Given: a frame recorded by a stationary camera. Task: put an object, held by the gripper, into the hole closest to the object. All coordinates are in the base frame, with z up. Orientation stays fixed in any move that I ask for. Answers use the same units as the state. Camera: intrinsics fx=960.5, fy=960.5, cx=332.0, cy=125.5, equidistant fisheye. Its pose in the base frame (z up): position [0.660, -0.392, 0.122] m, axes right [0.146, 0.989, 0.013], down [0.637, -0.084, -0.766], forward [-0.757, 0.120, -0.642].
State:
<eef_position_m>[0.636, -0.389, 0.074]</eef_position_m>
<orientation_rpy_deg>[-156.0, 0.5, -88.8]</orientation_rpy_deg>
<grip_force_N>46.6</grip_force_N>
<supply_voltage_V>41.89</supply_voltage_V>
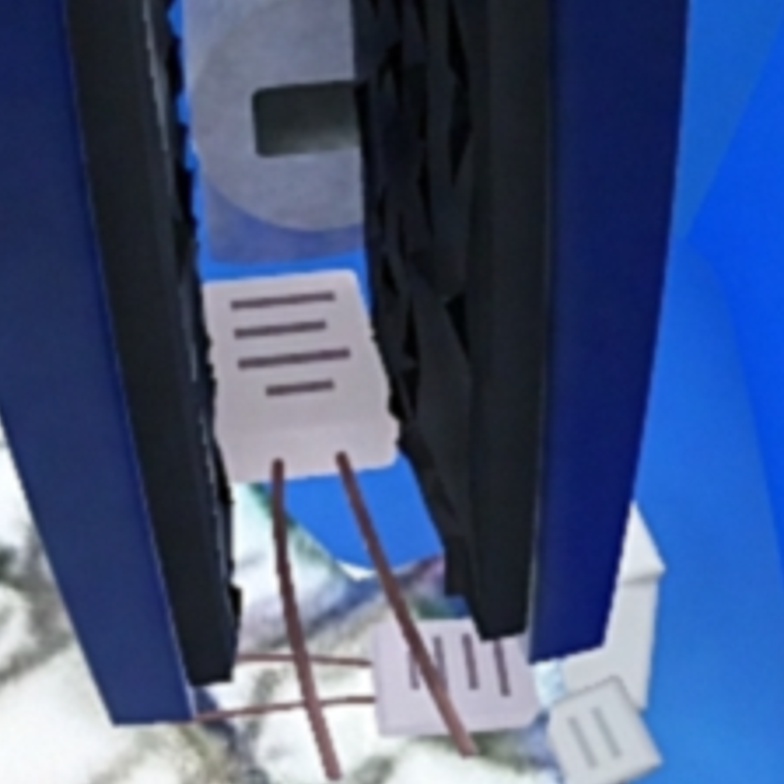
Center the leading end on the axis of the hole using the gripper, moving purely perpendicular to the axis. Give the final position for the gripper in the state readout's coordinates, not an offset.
[0.635, -0.382, 0.076]

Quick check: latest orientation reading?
[-156.0, 0.5, -88.8]
